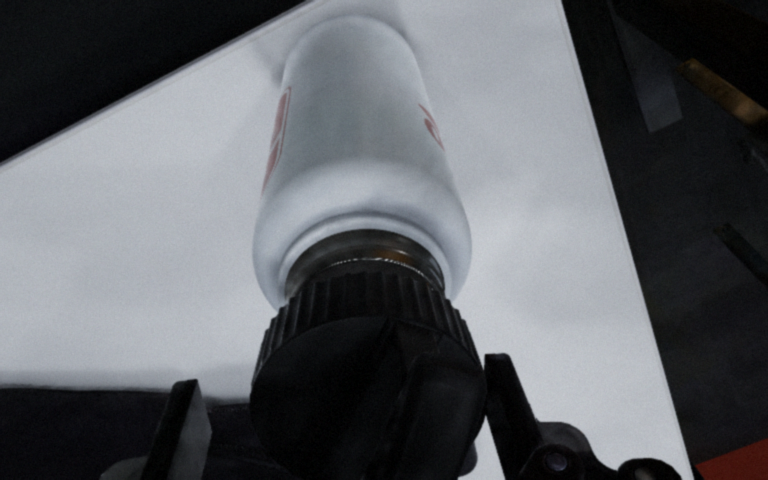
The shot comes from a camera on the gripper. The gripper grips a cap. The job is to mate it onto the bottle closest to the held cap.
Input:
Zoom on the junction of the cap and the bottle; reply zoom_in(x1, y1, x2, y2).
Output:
zoom_in(130, 60, 550, 480)
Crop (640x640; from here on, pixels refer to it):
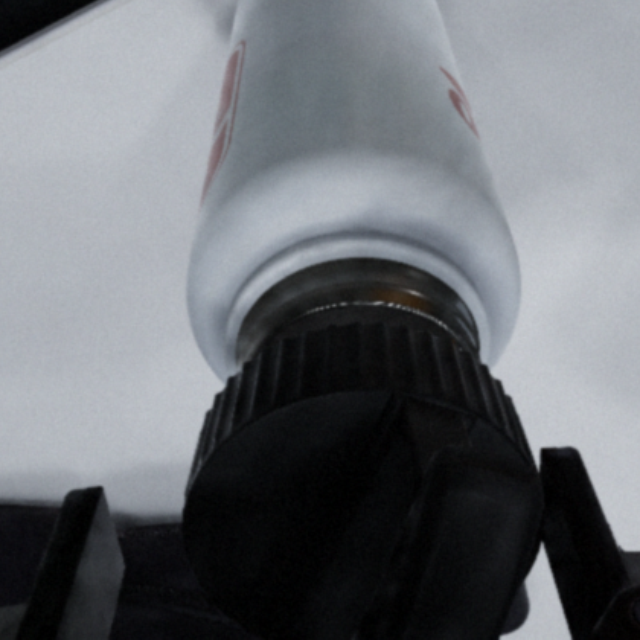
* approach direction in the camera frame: [-0.07, -0.59, 0.80]
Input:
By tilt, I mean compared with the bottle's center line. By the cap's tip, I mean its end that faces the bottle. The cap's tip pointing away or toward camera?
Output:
away
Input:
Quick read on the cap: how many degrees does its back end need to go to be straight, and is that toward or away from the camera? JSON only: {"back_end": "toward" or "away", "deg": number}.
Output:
{"back_end": "away", "deg": 7.8}
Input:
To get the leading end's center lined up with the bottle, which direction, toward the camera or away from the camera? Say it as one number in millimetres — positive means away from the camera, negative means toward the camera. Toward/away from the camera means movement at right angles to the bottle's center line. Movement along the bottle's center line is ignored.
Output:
6.4
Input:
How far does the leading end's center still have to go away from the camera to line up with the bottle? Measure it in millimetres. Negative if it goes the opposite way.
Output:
6.4
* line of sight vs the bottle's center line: 44.0°
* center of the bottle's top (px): (360,396)
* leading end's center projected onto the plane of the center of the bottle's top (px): (357,376)
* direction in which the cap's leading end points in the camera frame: [-0.06, -0.48, 0.88]
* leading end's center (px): (361,457)
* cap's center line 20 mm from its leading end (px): (365,526)
